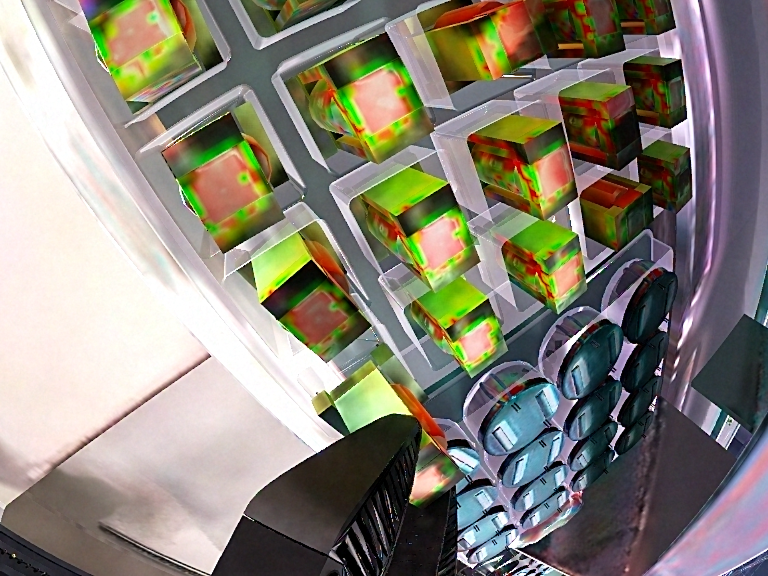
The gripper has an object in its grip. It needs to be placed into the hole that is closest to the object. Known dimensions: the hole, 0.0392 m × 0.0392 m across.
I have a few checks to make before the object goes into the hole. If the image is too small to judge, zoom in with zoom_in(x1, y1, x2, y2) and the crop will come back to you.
zoom_in(200, 260, 500, 560)
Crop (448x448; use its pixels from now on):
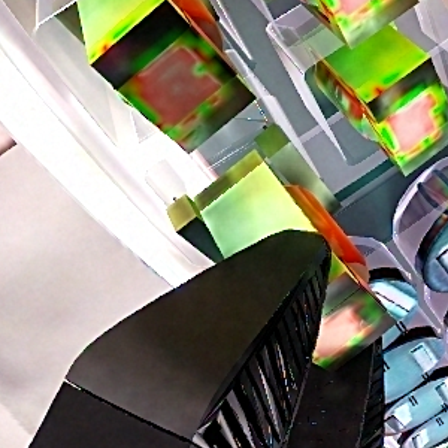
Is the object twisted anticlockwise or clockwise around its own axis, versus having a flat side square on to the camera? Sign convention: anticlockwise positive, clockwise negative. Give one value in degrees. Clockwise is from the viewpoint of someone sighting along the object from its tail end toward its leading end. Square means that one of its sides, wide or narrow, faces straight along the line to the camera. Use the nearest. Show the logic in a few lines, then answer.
Across its leading end, its midline runs from [200, 222] to [288, 152]
Square to the camera, that would run from [195, 218] to [291, 157]
So it's rolled about 8° anticlockwise
Answer: 8
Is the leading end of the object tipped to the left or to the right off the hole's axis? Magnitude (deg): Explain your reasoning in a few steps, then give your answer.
Leading end at [243, 187]
50 mm back along its center line: [333, 321]
If it were straight, that would be at [321, 327]
The difference has a component of 13.4 px to the right
At about 4.67 px/mm, that's 13.4 / 4.67 = 2.9 mm
Its tail end leans asin(2.9 / 50) = 3° that way, so its leading end points to the left
Answer: 3° left
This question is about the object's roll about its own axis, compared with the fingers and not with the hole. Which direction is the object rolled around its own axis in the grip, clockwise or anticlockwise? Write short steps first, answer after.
Across its leading end, its midline runs from [200, 222] to [288, 152]
Square in the fingers, that would run from [197, 219] to [290, 155]
So it's rolled about 5° anticlockwise
Answer: anticlockwise
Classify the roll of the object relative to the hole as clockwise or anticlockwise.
anticlockwise
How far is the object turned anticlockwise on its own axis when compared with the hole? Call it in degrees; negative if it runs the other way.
6
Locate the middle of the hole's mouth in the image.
[239, 180]
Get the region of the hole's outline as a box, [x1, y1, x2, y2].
[139, 91, 326, 254]
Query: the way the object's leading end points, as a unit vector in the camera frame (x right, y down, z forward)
[-0.42, -0.40, 0.82]
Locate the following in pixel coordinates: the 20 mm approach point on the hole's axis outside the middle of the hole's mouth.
[265, 228]
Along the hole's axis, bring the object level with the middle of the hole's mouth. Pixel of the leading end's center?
[239, 180]
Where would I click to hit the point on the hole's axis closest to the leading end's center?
[243, 188]
